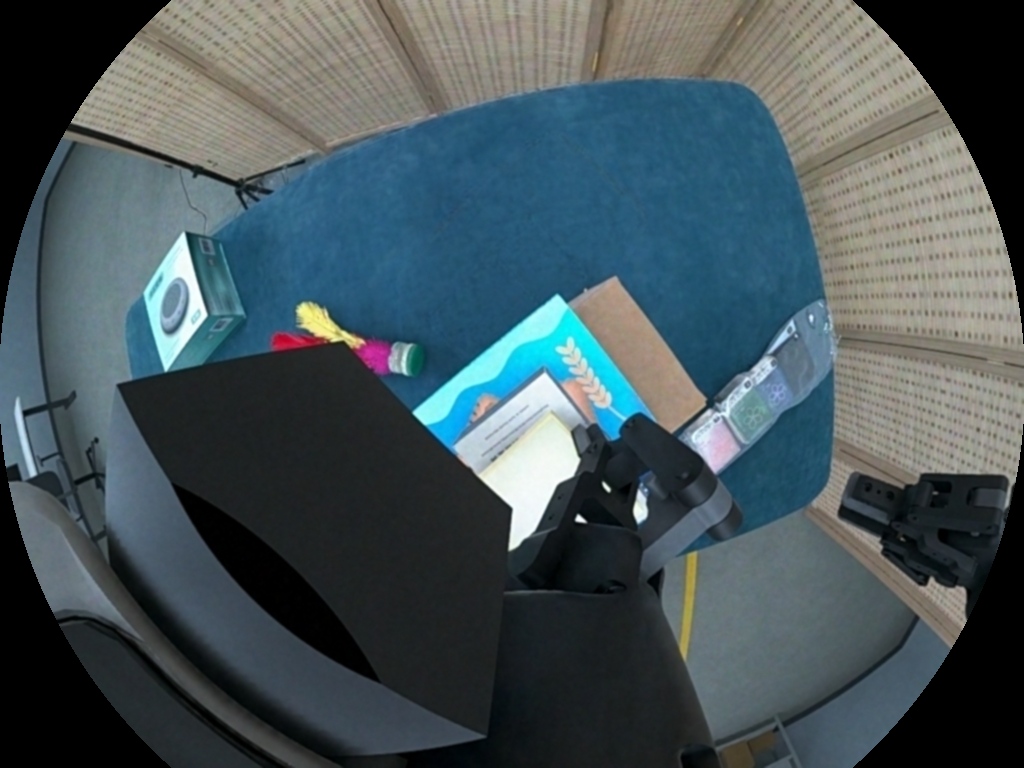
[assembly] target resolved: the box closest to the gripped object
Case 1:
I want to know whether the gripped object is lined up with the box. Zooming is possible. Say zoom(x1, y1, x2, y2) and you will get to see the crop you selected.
zoom(340, 330, 670, 660)
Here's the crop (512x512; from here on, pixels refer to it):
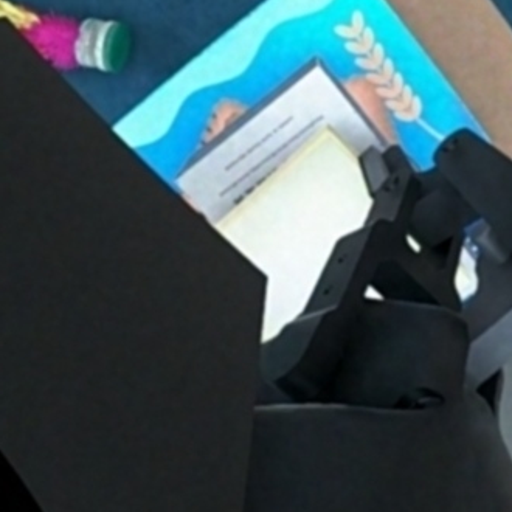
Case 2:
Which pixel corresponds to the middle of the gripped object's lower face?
(326, 257)
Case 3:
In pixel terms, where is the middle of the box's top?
(340, 237)
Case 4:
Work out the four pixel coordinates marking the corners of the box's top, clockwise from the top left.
(171, 181), (318, 62), (491, 280), (354, 371)
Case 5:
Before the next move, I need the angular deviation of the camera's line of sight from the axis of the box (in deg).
26
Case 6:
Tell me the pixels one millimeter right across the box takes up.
2.7
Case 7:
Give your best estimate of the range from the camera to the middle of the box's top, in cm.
20.3 cm
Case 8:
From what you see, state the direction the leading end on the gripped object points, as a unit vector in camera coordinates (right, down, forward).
[0.05, -0.18, 0.98]
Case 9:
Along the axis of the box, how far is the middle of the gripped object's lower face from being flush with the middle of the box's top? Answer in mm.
2.1 mm
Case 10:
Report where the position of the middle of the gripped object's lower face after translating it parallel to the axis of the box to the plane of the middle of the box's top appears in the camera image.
(326, 254)
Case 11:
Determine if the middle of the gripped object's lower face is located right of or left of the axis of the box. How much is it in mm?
5.8 mm left
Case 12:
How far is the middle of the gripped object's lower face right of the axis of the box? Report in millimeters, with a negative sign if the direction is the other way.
-5.8
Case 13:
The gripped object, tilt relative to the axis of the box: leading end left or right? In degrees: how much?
1° left
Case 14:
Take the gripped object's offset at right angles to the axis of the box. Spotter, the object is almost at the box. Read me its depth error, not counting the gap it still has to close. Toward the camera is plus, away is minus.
-6.4 mm
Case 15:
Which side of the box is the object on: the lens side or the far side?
the far side
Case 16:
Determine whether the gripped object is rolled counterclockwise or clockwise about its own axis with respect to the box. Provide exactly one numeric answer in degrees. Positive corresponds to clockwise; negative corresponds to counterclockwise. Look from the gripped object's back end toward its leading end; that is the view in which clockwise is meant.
-5
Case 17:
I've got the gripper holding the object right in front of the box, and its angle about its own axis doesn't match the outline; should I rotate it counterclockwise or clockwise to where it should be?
Rotate it 5° clockwise.
